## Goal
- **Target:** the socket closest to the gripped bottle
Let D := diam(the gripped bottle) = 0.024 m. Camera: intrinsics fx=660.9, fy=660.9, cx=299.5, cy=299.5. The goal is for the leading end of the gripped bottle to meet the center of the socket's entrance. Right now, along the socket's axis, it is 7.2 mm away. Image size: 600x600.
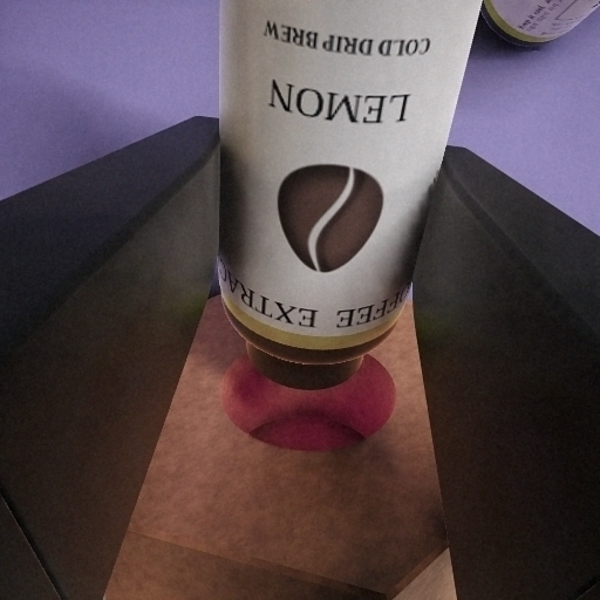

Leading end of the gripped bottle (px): (305, 346)
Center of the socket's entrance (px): (308, 387)
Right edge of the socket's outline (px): (396, 390)
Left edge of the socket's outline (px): (219, 384)
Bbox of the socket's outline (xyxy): [220, 337, 396, 450]
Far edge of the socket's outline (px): (309, 337)
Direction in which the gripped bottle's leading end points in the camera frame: [-0.08, 0.76, 0.64]
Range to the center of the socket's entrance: 9.5 cm
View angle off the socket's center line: 51°
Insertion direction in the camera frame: [-0.02, 0.85, 0.52]
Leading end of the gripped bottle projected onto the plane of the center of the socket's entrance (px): (304, 387)
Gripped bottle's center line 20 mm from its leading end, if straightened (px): (309, 211)
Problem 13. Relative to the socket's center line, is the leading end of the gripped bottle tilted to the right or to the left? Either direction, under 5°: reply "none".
none
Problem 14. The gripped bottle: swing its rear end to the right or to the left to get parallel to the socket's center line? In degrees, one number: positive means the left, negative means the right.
4
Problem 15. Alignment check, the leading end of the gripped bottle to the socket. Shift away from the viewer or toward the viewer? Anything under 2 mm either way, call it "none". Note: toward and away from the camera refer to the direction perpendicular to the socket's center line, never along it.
none
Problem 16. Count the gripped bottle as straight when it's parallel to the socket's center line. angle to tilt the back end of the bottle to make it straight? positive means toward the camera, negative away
-9°
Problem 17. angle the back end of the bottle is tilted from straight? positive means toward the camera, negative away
+9°
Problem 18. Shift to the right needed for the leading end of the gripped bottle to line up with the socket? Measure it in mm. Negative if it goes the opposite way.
1
